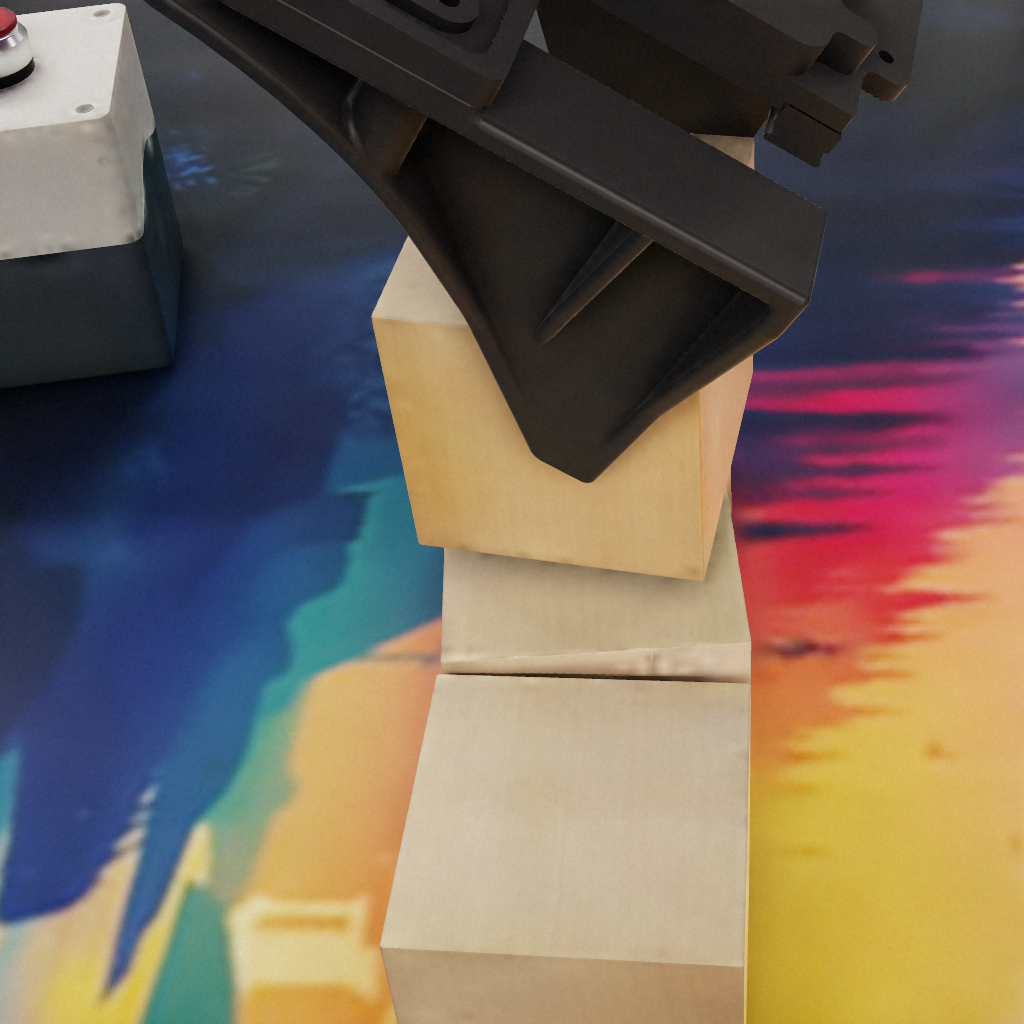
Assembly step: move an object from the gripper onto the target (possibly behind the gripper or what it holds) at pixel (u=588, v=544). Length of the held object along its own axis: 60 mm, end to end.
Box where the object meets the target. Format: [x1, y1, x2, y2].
[330, 150, 940, 760]
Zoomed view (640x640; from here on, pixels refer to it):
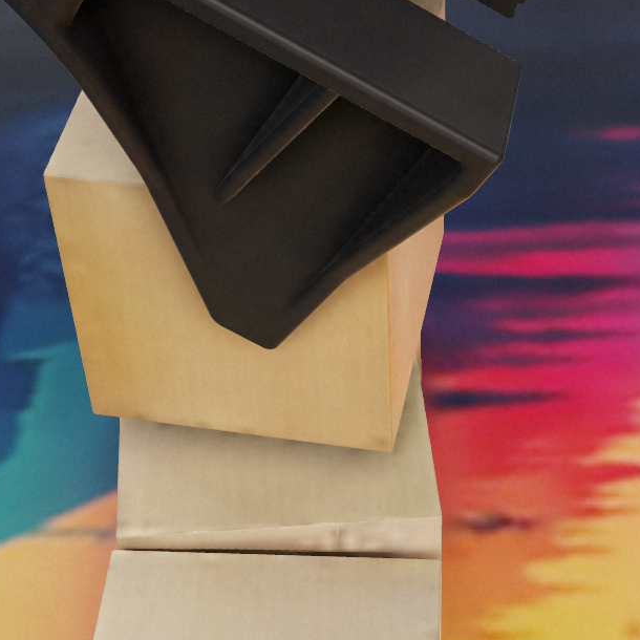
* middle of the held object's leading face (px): (274, 321)
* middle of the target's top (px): (271, 413)
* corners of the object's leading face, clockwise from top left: (172, 206), (444, 233), (392, 454), (92, 414)
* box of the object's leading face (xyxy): [92, 206, 444, 454]
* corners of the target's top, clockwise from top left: (121, 324), (409, 303), (443, 516), (113, 538)
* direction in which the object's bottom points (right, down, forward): [0.10, 0.67, 0.73]
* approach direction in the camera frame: [0.09, 0.75, 0.65]
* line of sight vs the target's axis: 48°
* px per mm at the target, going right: 5.3
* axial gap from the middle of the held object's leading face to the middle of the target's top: 7.3 mm
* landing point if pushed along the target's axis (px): (276, 350)
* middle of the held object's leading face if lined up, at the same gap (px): (268, 384)
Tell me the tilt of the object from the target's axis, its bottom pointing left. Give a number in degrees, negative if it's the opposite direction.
-1
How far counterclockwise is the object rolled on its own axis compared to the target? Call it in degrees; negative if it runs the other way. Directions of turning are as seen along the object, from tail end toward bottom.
-16
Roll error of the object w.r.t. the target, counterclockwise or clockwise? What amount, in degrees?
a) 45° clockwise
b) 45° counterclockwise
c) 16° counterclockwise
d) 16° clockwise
d
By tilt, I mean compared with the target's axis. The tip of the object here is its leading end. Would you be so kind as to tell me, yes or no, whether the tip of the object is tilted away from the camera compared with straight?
Yes
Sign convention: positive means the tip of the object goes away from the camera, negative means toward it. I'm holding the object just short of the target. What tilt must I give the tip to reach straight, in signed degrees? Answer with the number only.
-7
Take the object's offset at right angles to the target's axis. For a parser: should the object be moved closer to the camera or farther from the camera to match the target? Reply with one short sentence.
It should be moved closer to the camera.
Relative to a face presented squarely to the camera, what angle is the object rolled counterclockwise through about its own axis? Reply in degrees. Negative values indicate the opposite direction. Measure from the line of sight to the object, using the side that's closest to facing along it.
-16
